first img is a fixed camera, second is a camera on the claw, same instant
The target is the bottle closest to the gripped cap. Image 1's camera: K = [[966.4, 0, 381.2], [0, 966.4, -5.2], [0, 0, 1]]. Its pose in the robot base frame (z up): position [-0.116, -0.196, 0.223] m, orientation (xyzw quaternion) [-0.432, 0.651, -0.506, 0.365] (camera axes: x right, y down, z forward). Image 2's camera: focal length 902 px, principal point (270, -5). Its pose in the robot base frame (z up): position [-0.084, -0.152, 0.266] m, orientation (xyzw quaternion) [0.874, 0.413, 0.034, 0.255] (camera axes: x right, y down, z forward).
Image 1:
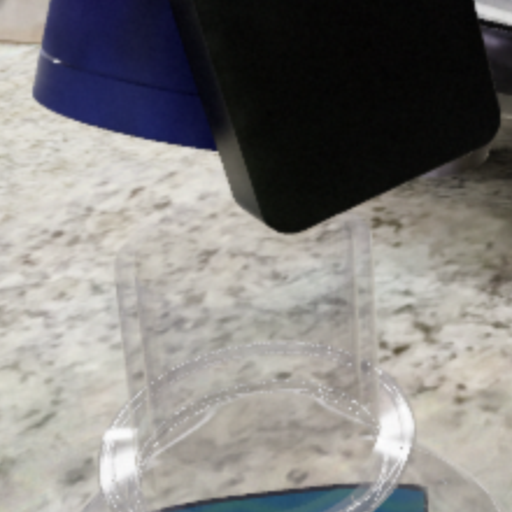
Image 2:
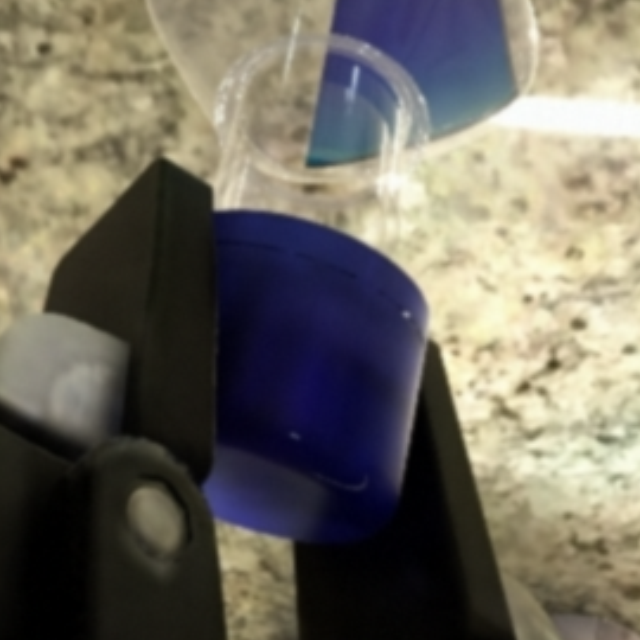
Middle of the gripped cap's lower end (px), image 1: (208, 119)
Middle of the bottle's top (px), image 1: (245, 247)
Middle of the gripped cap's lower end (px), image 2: (293, 287)
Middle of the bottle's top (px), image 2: (302, 221)
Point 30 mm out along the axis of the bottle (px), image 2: (267, 426)
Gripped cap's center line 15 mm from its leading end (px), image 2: (256, 419)
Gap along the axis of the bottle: 14.7 mm
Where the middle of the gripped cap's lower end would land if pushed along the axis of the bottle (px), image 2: (308, 200)
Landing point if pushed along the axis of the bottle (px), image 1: (220, 264)
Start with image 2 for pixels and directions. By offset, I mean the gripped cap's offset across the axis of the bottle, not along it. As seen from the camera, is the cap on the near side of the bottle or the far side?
near
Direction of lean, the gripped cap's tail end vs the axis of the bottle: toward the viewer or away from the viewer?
Away
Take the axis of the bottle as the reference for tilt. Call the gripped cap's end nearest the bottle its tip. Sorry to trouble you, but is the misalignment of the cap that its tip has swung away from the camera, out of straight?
No
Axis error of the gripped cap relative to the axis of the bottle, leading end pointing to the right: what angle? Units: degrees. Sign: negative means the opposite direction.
5
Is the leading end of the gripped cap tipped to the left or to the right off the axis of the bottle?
Right
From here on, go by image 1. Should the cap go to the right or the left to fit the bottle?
It should go to the right.
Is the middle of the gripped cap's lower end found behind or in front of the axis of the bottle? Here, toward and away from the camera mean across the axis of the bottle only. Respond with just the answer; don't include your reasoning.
In front
